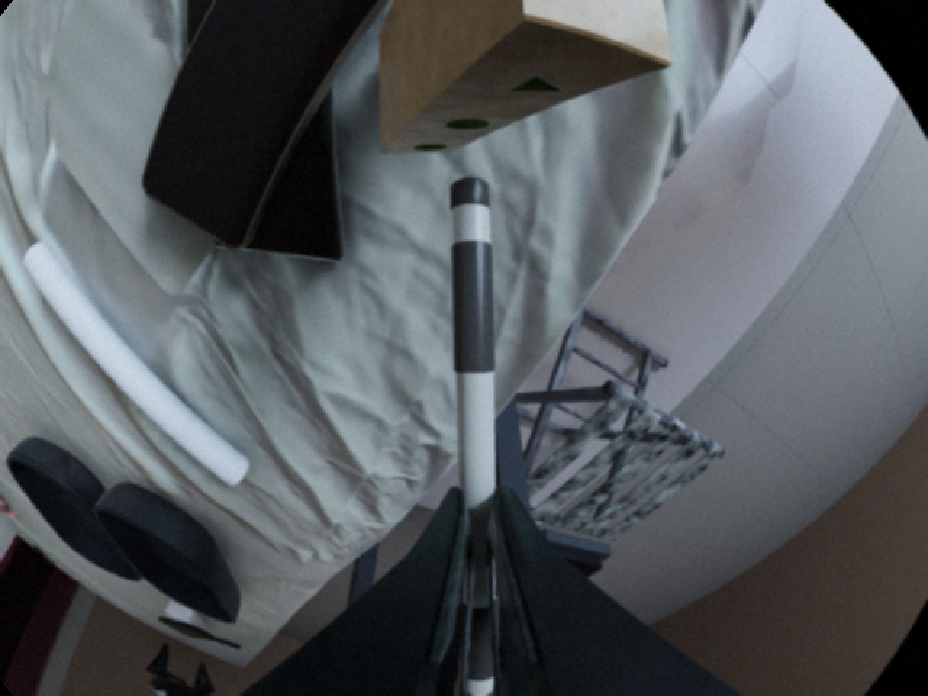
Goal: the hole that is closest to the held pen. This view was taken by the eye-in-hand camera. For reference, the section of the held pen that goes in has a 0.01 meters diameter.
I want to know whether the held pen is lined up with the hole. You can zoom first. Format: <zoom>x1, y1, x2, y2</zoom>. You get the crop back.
<zoom>310, 50, 580, 320</zoom>
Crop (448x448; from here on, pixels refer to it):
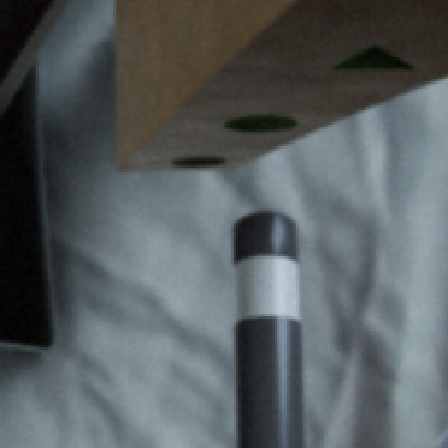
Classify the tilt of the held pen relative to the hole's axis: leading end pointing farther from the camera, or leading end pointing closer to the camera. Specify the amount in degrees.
19 degrees farther
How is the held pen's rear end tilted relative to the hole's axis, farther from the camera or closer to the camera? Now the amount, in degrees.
19 degrees closer
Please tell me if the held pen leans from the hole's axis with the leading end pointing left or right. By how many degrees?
0 degrees
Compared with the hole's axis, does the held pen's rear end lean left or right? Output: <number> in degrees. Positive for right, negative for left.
0
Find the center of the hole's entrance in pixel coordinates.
[260, 124]
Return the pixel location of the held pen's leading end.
[264, 221]
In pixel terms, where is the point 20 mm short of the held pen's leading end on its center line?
[268, 347]
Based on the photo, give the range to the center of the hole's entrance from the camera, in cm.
10.3 cm
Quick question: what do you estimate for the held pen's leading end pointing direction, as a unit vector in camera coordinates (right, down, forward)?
[-0.02, -1.00, -0.01]
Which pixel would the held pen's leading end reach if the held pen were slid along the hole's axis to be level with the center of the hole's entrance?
[261, 125]
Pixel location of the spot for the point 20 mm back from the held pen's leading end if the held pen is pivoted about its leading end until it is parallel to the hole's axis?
[268, 349]
